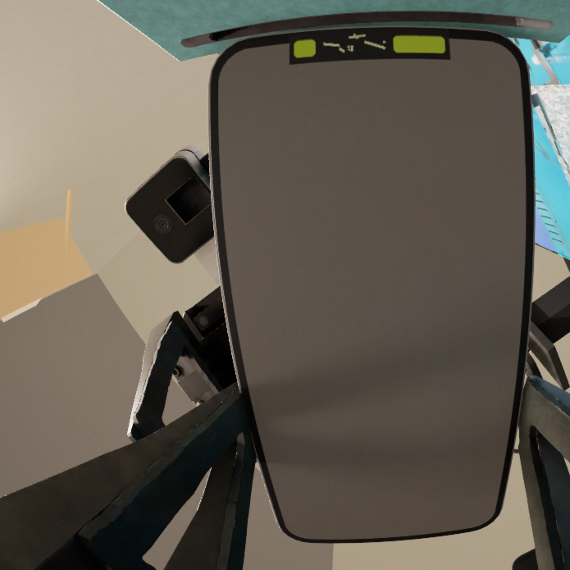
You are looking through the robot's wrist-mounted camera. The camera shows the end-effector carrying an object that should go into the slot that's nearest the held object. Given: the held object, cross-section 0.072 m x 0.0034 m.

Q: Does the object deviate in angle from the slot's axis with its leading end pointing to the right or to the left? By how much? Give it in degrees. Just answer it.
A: right, 1°
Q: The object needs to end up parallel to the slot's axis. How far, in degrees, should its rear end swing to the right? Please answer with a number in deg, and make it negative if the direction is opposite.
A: +1
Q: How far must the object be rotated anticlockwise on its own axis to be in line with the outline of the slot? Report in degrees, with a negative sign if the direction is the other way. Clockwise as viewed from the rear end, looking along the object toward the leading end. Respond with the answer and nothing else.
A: +1
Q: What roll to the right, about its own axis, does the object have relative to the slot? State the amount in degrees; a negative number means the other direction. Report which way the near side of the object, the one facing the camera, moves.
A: +1
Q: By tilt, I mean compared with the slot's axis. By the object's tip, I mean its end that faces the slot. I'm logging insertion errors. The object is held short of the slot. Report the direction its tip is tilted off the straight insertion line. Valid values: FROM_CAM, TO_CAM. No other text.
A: TO_CAM
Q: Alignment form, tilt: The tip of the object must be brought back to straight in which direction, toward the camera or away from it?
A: The tip must be brought back 4° away from the camera.
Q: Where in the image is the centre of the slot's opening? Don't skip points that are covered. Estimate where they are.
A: [366, 17]
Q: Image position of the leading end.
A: [368, 26]
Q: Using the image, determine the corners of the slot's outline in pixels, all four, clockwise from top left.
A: [206, 34], [527, 18], [521, 26], [213, 41]
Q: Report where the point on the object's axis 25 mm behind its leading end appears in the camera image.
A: [372, 135]
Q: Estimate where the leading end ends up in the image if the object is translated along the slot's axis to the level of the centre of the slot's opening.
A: [368, 17]
